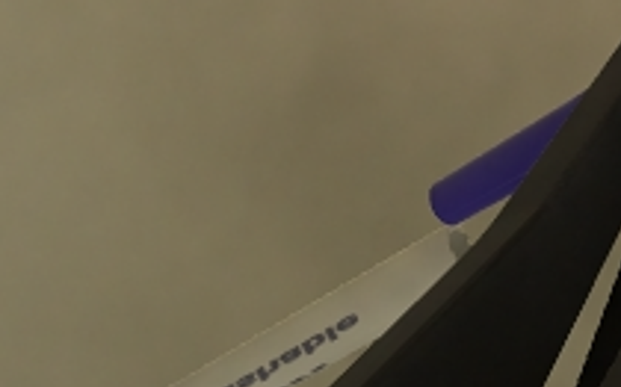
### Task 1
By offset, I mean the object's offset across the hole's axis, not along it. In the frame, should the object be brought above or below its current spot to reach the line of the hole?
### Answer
Below
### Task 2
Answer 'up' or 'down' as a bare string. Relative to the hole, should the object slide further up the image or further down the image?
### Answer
down
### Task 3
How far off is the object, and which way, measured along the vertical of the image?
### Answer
6.3 mm toward the top
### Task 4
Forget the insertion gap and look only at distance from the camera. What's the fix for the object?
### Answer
Move it away from the camera.
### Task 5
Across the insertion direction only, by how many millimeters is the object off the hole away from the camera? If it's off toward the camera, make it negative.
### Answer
-6.8 mm
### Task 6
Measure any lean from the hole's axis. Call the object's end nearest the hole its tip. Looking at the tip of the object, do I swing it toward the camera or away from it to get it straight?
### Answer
Toward
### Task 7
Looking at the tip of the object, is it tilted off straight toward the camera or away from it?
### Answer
Away
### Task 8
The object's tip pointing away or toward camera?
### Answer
away
